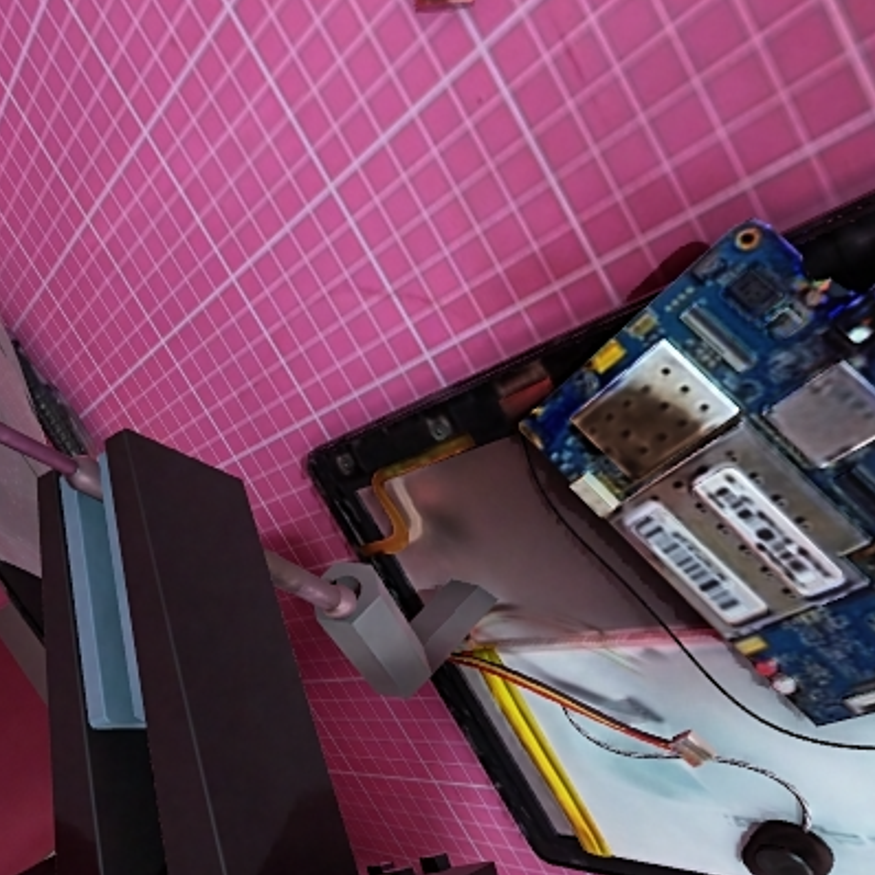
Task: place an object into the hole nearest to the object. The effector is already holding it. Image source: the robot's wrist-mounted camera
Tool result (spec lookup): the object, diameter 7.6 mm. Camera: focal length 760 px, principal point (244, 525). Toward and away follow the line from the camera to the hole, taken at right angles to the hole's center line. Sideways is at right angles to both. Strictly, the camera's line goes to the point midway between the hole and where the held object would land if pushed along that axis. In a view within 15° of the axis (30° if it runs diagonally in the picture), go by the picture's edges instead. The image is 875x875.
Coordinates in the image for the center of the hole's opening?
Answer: (343, 591)
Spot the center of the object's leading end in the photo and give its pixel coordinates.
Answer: (343, 604)
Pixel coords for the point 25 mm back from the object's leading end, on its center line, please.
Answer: (284, 575)
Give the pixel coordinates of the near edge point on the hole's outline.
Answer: (352, 603)
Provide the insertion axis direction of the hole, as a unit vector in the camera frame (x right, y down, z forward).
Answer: [0.44, 0.55, 0.71]
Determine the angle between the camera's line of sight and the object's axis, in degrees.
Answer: 31.3
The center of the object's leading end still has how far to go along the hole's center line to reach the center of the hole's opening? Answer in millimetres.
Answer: 2.8 mm
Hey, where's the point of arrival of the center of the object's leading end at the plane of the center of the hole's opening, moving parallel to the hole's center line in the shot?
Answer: (347, 610)
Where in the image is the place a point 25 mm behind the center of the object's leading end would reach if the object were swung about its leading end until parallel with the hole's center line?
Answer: (300, 545)
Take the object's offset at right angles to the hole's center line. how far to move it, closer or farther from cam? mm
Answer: farther, 4.8 mm
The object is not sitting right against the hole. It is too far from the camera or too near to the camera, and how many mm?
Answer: Too near to the camera, by 4.8 mm.
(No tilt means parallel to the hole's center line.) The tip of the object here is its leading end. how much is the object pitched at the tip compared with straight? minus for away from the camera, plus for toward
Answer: -7.2°
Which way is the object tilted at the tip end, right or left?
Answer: Right
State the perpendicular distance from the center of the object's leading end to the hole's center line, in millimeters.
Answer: 5.1
